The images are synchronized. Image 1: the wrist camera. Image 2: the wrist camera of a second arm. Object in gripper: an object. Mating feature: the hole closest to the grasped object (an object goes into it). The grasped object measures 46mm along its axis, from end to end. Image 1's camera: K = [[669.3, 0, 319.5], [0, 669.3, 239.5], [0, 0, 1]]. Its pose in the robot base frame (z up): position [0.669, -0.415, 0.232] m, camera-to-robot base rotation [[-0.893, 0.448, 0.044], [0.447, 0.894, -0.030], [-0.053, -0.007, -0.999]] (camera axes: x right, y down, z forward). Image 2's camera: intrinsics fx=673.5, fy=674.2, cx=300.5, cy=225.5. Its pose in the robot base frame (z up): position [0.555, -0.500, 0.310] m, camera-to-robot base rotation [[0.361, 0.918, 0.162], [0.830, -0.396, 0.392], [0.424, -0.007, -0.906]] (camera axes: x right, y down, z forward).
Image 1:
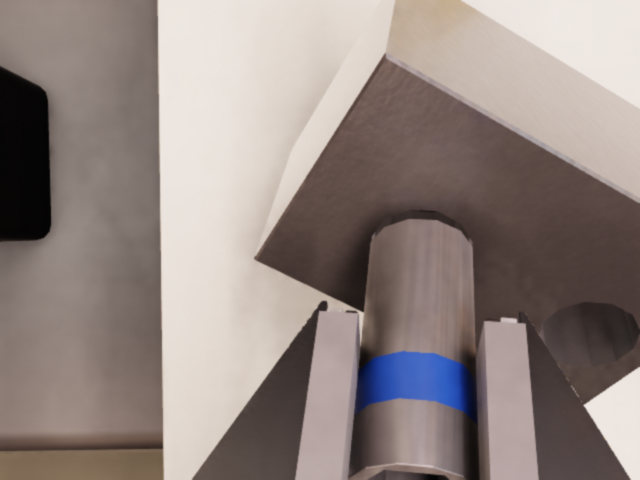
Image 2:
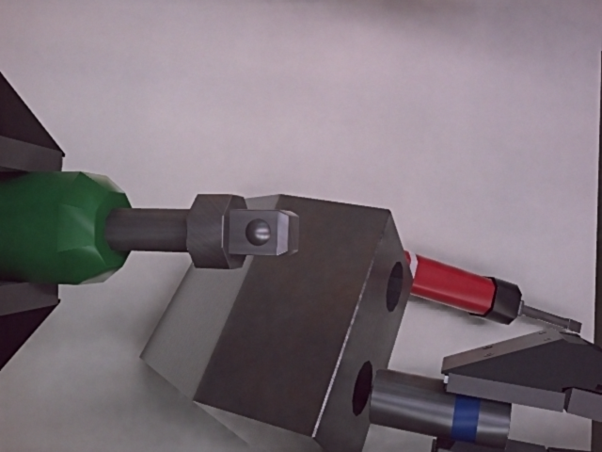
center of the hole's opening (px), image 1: (420, 249)
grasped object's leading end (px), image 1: (420, 251)
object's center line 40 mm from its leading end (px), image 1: (413, 452)
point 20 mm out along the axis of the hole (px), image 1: (416, 321)
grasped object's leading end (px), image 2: (374, 395)
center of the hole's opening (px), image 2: (362, 388)
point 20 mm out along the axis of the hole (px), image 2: (415, 402)
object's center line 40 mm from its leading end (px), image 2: (490, 417)
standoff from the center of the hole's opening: 6 mm
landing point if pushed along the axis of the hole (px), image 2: (358, 390)
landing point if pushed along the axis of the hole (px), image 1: (421, 231)
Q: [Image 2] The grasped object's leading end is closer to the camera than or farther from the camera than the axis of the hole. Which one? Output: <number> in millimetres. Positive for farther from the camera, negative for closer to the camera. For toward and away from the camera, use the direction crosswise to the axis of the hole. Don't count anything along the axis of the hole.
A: -5
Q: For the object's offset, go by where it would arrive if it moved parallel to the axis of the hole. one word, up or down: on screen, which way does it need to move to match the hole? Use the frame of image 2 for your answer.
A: up
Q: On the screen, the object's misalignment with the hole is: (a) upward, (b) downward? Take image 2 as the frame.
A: (b) downward
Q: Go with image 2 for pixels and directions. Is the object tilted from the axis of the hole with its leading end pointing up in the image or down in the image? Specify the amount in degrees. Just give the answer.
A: down, 4 deg
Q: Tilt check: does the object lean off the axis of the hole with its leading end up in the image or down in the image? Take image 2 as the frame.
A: down
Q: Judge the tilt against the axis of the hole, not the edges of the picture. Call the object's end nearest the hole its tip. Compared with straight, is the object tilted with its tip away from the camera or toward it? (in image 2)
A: It's tilted with its tip toward the camera.
